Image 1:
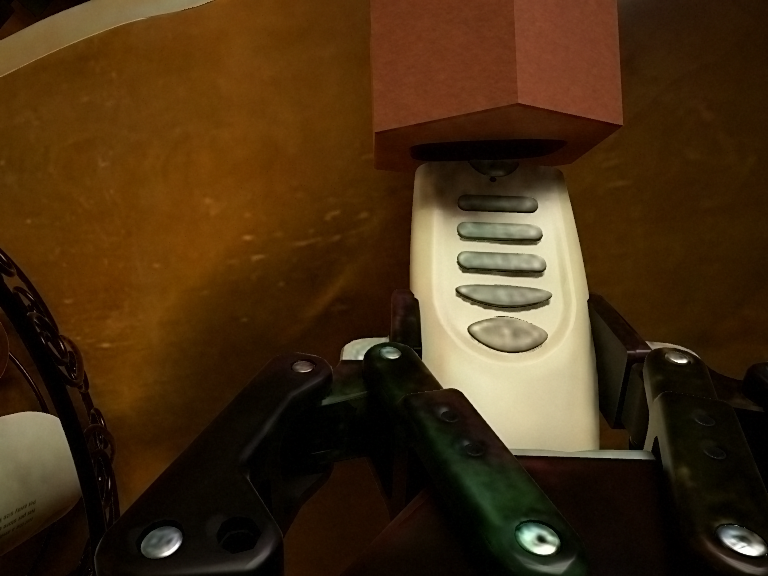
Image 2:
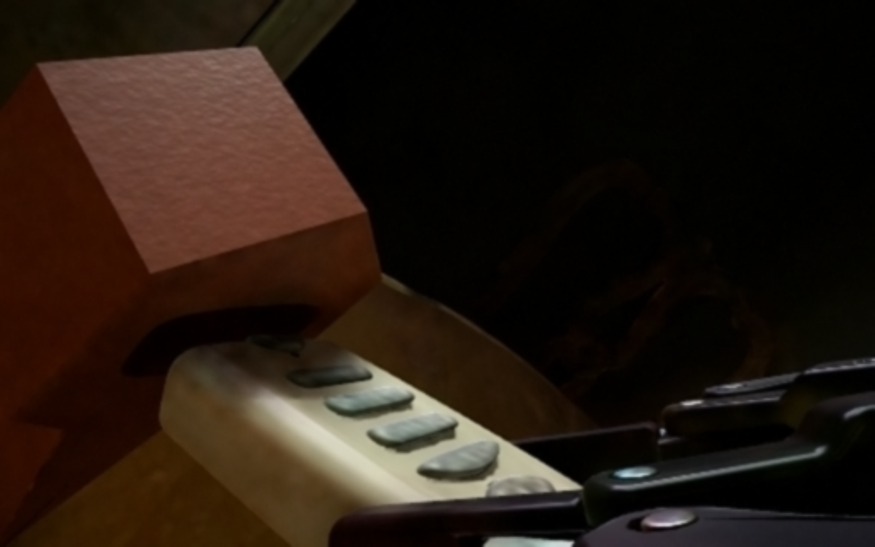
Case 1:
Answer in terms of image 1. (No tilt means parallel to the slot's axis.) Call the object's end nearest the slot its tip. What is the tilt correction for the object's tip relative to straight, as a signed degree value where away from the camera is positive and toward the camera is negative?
-29°
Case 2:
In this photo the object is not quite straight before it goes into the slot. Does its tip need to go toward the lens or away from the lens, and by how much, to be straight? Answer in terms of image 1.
Toward the lens, 29°
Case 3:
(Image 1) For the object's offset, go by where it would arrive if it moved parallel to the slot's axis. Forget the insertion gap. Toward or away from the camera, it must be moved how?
Toward the camera
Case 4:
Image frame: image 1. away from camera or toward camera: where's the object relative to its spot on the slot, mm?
away from camera, 1 mm
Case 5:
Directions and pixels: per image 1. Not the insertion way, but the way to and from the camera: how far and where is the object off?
1 mm too far from the camera
